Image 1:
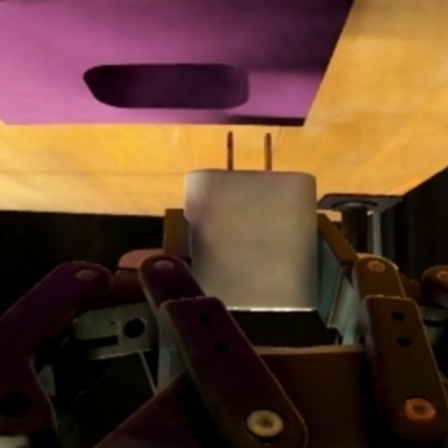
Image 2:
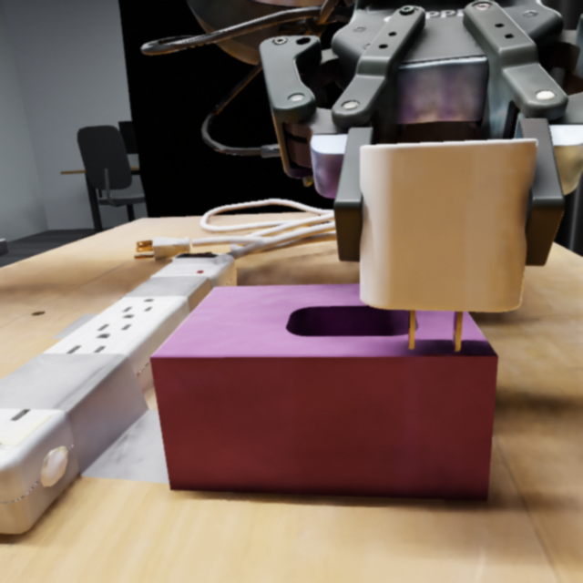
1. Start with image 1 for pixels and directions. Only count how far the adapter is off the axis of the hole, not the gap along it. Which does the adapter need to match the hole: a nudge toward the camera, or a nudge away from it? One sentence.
It needs a nudge toward the camera.
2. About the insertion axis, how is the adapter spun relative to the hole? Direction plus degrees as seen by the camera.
CW 5°
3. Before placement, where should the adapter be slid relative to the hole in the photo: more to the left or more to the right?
It should be slid more to the left.
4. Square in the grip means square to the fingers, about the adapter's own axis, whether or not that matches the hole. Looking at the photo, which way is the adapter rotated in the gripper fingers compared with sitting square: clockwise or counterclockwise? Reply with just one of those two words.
counterclockwise
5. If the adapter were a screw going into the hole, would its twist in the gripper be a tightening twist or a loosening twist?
It would be a loosening twist of 3 degrees.
